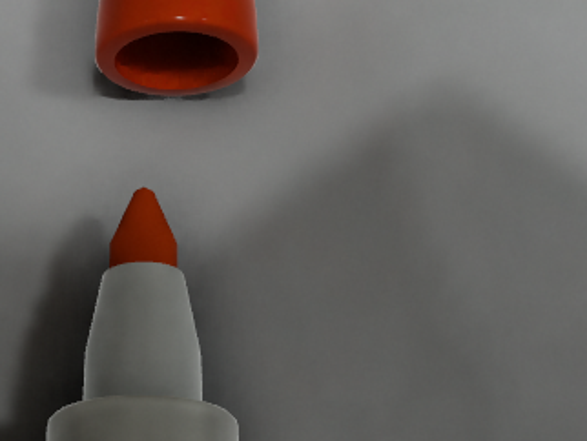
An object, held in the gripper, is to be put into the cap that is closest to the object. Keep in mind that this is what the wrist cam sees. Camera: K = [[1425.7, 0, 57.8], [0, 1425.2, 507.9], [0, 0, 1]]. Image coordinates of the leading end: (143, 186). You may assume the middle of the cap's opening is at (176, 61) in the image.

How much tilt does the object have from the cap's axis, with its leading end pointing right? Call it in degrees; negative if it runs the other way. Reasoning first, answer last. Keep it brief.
Leading end at (143, 186)
20 mm back along its center line: (142, 402)
If it were straight, that would be at (142, 405)
The difference has a component of 0.5 px right
At about 11.58 px/mm, that's 0.5 / 11.58 = 0.0 mm
Its tail end leans asin(0.0 / 20) = 0° that way
Answer: 0

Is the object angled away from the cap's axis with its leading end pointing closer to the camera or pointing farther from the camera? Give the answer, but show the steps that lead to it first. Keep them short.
If it were straight, the object would be seen about 68° from end-on
It's seen about 65° from end-on
Its tail end leans 68 - 65 = 3° closer to the camera, so its leading end points farther from the camera
Answer: farther

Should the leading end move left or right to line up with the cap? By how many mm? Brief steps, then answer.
Leading end at (143, 186), cap at (176, 61)
Gap along the axis ≈ 11.9 mm
Pushed straight in, it lands at (145, 61)
Its miss has a component of 31.2 px left
Scale that way ≈ 11.09 px/mm
Offset = 31.2 / 11.09 = 2.8 mm
Answer: right, 2.8 mm
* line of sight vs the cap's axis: 64 degrees
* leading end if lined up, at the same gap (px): (175, 187)
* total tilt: 3 degrees
